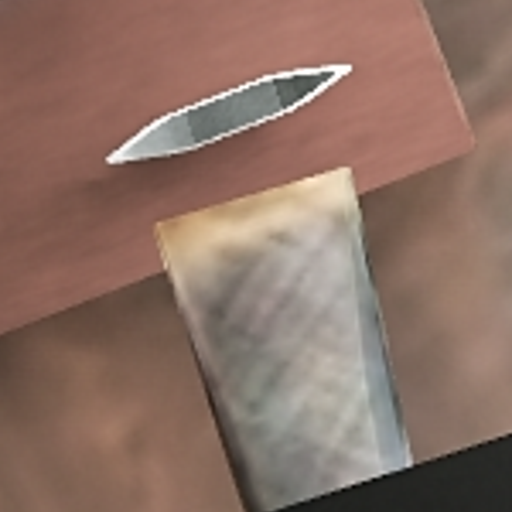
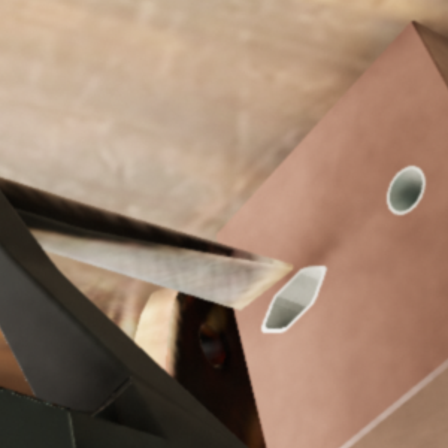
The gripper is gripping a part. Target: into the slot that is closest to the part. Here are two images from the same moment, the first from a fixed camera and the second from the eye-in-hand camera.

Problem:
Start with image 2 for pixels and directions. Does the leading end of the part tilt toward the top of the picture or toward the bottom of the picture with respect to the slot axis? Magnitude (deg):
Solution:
up, 3°

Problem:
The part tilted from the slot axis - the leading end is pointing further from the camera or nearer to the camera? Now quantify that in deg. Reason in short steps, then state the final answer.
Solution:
If it were straight, the part would be seen about 56° from end-on
It's seen about 48° from end-on
Its tail end leans 56 - 48 = 8° nearer to the camera, so its leading end points further from the camera
Final answer: further, 8°

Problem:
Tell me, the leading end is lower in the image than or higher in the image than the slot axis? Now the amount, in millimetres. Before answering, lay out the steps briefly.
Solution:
Leading end at (265, 287), slot at (293, 300)
Gap along the axis ≈ 7.3 mm
Pushed straight in, it lands at (294, 298)
Its miss has a component of 2.0 px toward the top of the picture
Scale that way ≈ 4.94 px/mm
Offset = 2.0 / 4.94 = 0.4 mm
Final answer: higher, 0.4 mm

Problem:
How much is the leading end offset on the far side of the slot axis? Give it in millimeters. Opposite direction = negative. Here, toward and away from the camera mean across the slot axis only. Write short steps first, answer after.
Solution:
Image 2: leading end at (265, 287), slot at (293, 300)
Image 1: leading end at (251, 197), slot at (228, 113)
Let g be the gap along the axis, d the offset away from image 2's camera, and s the offset downward in image 2
s ≈ -0.4 mm
In image 2 it looks 5.8 mm out along the axis: 0.81 g + 0.58 d = 5.8
In image 1 it looks -0.4 mm across the axis (right is positive): 0.71 d + 0.7 s = -0.4
Solving: g = 7.3 mm, d = -0.2 mm
Final answer: -0.2
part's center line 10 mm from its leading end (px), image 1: (281, 311)
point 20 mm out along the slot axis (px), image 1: (306, 343)
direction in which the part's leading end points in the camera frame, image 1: [-0.26, -0.81, 0.53]
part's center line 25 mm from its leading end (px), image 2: (168, 258)
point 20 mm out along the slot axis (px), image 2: (212, 270)
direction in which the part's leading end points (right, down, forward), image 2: [0.83, 0.29, 0.48]
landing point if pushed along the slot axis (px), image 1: (224, 116)

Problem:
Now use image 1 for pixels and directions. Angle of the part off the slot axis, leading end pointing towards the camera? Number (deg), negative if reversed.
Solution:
-7

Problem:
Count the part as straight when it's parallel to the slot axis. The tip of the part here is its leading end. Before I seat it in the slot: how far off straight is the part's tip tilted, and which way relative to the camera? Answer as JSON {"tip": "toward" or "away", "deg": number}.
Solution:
{"tip": "away", "deg": 7}
